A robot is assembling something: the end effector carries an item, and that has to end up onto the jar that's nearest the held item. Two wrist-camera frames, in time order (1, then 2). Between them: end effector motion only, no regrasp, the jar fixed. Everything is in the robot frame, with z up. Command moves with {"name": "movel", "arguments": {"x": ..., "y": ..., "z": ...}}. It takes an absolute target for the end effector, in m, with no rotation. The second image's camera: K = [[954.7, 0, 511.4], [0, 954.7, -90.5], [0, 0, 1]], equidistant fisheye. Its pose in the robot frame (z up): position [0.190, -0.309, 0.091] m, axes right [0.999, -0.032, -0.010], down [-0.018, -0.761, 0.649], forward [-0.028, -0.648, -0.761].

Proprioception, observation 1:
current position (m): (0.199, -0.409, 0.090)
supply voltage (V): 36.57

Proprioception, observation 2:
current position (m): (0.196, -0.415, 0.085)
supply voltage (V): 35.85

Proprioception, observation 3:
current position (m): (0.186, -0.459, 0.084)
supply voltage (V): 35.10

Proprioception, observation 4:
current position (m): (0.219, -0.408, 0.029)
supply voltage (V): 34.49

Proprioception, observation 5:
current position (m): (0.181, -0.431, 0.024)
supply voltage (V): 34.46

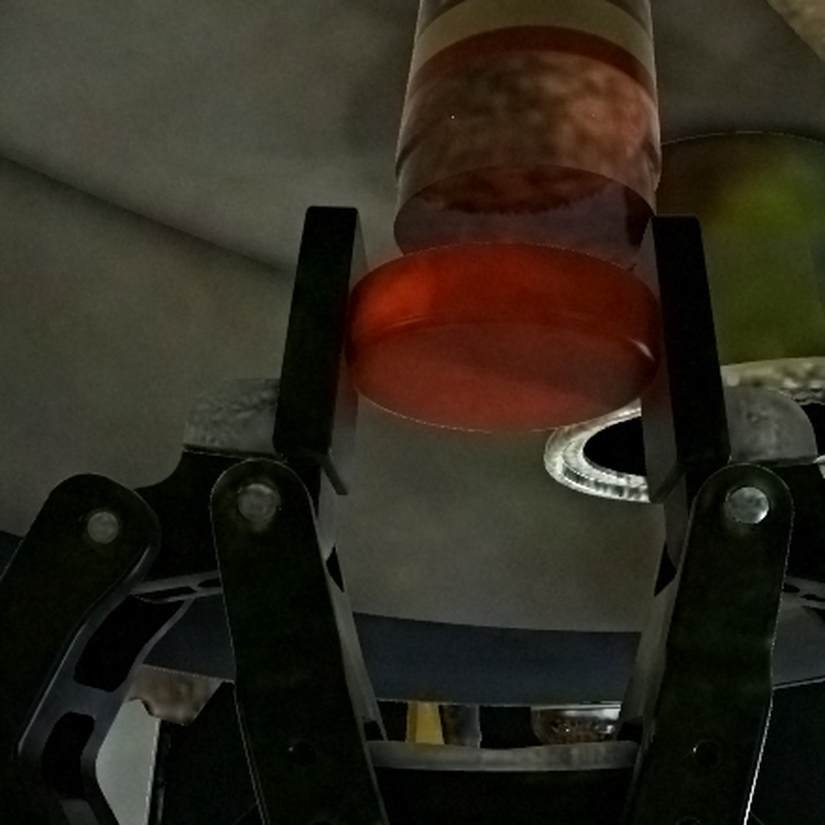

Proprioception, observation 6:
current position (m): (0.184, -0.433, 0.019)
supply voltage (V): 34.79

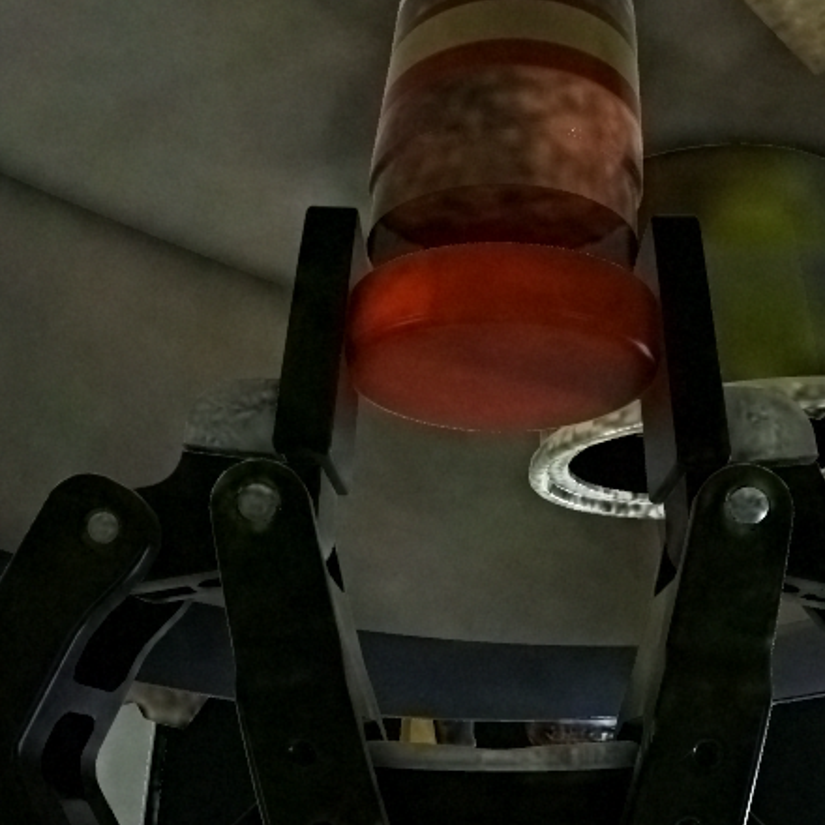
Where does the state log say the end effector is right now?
(0.184, -0.433, 0.019)

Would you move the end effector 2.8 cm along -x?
{"name": "movel", "arguments": {"x": 0.156, "y": -0.433, "z": 0.019}}

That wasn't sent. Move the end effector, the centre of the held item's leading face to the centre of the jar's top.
{"name": "movel", "arguments": {"x": 0.184, "y": -0.433, "z": 0.009}}
